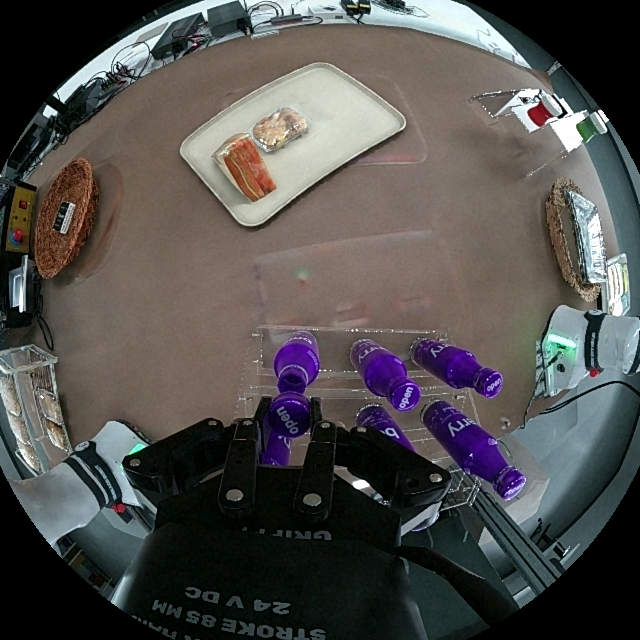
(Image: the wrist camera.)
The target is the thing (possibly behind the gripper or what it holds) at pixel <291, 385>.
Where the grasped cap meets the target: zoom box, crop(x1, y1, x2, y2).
crop(230, 350, 340, 460)
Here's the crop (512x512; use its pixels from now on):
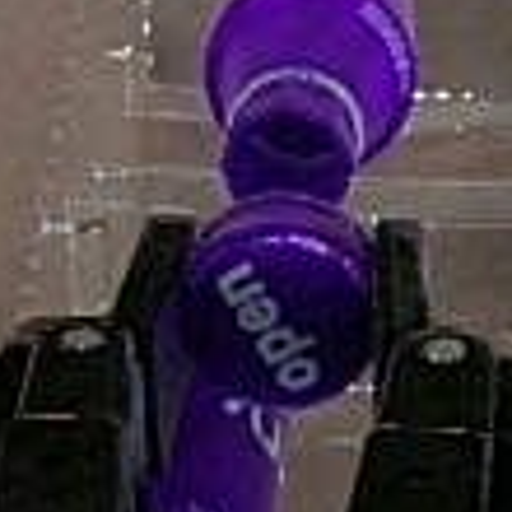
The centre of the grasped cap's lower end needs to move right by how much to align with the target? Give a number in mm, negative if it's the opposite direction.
-3.8
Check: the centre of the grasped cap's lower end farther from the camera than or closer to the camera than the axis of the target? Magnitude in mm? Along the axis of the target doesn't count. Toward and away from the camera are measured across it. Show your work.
Leading end at (285, 284), target at (287, 167)
Gap along the axis ≈ 32.2 mm
Pushed straight on, it lands at (300, 206)
Its miss has a component of 34.8 px farther from the camera
Scale that way ≈ 5.23 px/mm
Offset = 34.8 / 5.23 = 6.7 mm
So: Farther, 6.7 mm
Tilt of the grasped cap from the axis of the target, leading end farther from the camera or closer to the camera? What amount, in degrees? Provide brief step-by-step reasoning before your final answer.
If it were straight, the grasped cap would be seen about 26° from end-on
It's seen about 19° from end-on
Its rear end leans 26 - 19 = 7° closer to the camera, so its leading end points farther from the camera
So: Farther, 7°
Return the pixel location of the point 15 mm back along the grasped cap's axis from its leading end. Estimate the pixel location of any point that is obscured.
(277, 318)
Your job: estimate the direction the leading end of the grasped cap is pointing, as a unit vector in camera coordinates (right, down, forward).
[-0.04, 0.05, 1.00]
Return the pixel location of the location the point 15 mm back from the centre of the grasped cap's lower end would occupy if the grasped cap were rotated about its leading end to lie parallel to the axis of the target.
(276, 330)
